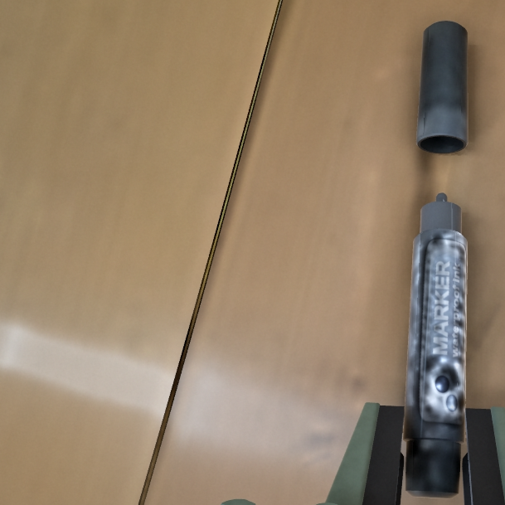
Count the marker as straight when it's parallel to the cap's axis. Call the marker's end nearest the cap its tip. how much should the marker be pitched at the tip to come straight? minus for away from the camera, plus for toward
+14°

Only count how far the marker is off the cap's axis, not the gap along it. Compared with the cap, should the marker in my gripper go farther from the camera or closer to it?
It should go farther from the camera.
